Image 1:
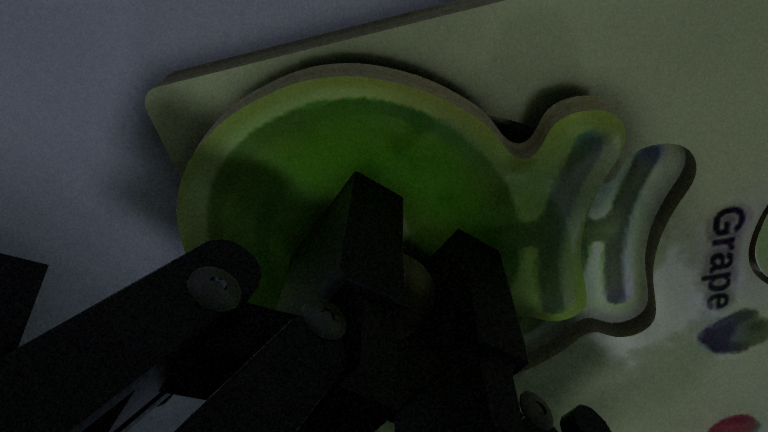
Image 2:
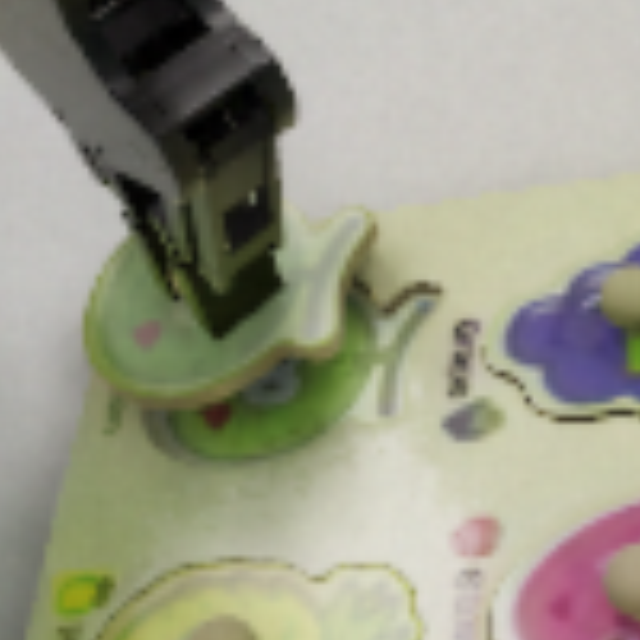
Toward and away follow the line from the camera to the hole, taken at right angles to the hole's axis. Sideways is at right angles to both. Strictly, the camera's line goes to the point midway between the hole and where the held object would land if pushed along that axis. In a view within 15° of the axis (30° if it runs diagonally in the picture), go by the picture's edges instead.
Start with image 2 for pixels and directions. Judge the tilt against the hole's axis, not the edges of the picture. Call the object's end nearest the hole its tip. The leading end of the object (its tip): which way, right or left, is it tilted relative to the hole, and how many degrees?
Right, 2°

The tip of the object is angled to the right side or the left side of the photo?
It is angled to the right side.

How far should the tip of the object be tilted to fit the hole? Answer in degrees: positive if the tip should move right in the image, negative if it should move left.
-2°

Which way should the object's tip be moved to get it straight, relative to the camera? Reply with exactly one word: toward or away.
toward

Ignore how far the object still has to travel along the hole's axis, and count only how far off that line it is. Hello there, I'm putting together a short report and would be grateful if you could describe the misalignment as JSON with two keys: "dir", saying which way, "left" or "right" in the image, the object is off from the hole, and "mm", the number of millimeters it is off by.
{"dir": "left", "mm": 5.6}

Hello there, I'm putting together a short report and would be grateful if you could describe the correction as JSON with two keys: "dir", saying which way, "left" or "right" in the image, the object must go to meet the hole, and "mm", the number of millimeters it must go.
{"dir": "right", "mm": 5.6}

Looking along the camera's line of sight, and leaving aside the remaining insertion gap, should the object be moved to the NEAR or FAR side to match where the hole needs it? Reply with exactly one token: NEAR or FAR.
NEAR

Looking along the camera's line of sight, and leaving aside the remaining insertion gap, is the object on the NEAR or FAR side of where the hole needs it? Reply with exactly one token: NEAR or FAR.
FAR
